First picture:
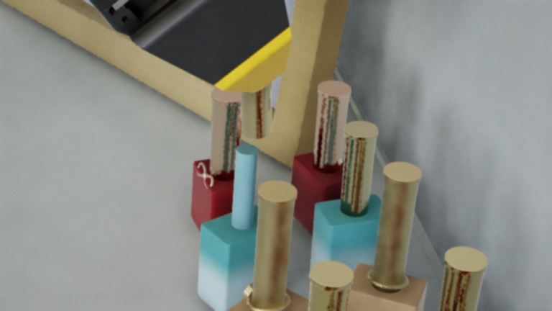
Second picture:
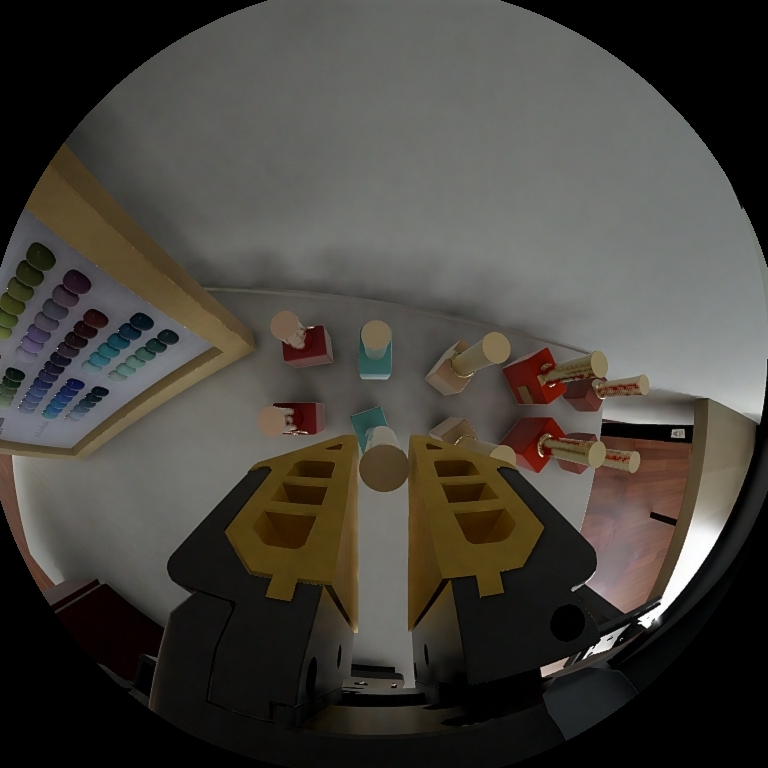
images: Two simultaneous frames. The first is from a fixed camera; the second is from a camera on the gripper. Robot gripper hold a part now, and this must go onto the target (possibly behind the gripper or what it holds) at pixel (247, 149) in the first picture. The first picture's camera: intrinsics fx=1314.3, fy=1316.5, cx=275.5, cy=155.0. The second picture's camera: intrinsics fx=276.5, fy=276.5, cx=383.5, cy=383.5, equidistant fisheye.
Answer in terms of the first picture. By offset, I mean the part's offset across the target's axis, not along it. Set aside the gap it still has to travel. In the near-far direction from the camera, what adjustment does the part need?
Move it farther from the camera.

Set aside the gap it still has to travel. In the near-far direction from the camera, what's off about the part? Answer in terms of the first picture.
It's too near the camera.

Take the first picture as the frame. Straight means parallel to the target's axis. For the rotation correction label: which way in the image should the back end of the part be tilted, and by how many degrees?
Right, 5°

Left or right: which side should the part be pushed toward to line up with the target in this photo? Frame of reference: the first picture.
left
